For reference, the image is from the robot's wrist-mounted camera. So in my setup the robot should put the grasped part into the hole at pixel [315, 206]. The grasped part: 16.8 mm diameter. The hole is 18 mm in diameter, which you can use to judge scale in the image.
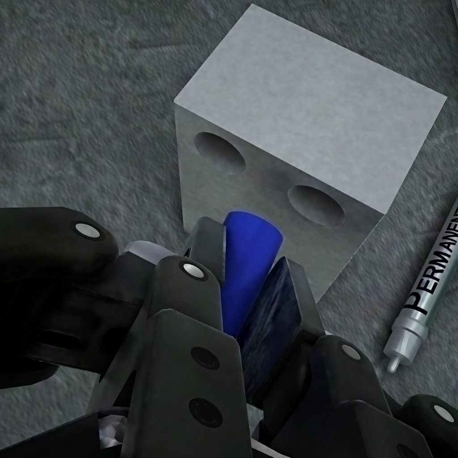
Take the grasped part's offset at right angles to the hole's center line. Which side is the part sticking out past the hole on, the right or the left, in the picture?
left

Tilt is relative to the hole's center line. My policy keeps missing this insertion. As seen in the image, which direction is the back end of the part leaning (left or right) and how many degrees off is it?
Right, 6 degrees

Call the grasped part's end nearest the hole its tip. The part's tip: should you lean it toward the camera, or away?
away

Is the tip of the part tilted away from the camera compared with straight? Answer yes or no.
no

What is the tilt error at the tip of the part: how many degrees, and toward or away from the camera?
4° toward the camera

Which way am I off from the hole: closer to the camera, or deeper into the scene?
Closer to the camera.

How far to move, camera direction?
2.5 mm away from the camera.

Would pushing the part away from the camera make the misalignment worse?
No
